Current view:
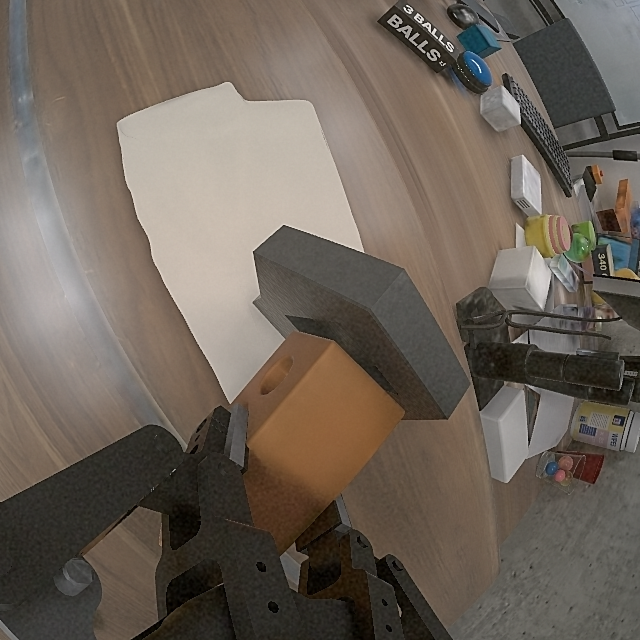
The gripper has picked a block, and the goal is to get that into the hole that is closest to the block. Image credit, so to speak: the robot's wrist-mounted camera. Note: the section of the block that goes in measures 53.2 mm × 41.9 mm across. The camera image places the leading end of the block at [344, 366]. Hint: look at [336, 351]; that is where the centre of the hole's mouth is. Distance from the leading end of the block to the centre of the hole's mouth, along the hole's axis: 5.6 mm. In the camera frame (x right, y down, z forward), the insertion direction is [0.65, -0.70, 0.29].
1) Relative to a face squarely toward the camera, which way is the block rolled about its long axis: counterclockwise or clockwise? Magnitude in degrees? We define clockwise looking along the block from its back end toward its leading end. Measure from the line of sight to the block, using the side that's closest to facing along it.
clockwise, 24.8°

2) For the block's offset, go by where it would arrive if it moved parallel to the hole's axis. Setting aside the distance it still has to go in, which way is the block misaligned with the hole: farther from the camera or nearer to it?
Nearer

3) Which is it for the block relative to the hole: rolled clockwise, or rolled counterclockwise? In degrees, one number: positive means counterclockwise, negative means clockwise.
+7.3

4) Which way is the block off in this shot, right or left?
It's off to the right.

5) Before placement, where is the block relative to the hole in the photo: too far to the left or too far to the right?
It's too far to the right.

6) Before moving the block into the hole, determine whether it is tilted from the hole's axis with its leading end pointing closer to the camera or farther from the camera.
closer

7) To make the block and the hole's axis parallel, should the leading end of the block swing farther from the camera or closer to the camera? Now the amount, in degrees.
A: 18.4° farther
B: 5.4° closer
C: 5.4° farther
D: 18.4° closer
C

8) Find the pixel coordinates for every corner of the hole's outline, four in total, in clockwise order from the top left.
[284, 314], [341, 322], [398, 395], [333, 370]

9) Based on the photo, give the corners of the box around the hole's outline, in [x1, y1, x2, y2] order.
[284, 314, 398, 395]

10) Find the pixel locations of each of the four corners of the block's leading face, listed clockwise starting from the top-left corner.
[293, 329], [335, 339], [408, 412], [349, 382]

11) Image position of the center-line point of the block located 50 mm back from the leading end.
[265, 455]

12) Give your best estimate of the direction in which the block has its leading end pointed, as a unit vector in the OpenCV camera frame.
[0.65, -0.73, 0.20]

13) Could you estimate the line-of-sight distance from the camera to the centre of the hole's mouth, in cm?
14.6 cm

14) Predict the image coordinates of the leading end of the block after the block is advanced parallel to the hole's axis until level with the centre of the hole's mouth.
[352, 356]

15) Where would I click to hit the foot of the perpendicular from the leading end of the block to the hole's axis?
[328, 360]

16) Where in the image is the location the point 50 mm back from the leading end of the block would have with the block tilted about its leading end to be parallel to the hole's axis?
[264, 456]
